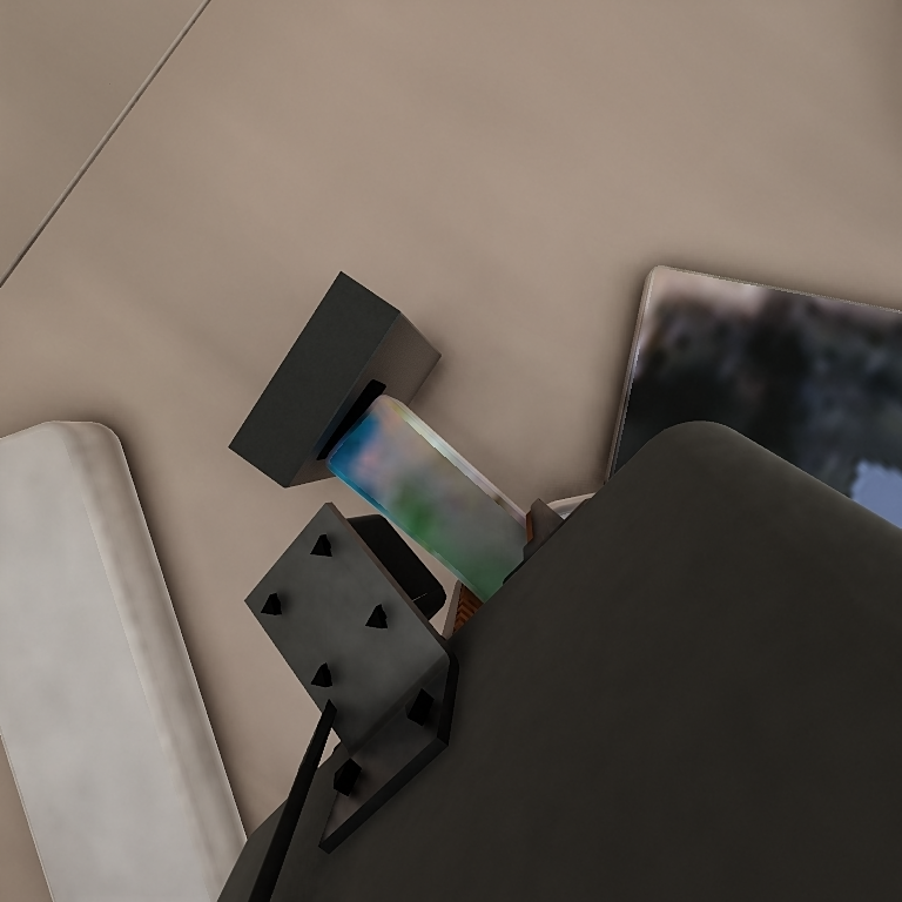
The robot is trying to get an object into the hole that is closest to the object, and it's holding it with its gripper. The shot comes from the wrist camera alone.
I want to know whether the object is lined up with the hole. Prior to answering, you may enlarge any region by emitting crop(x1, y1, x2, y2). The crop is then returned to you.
crop(270, 300, 610, 640)
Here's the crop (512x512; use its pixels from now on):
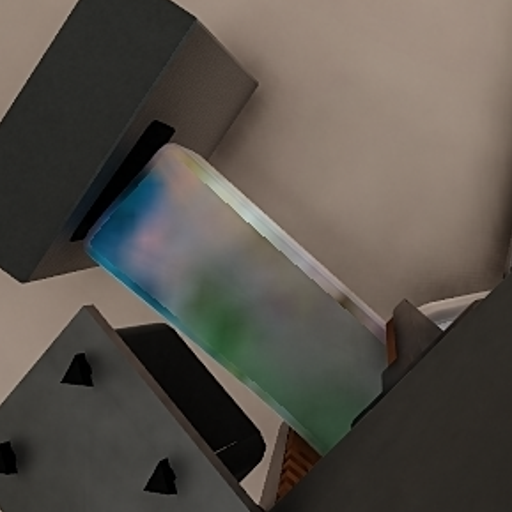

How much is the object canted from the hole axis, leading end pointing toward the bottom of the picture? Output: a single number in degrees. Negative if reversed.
-6

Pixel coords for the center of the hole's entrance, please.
(125, 182)

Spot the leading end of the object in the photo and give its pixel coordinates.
(134, 190)

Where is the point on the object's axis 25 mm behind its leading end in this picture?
(218, 263)

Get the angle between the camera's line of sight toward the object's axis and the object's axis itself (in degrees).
77

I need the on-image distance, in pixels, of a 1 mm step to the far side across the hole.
1.2

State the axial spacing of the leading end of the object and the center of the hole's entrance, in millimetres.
2.3

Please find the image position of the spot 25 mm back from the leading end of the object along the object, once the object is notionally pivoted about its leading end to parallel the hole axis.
(225, 254)

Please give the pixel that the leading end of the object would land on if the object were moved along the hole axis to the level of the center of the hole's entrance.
(126, 185)
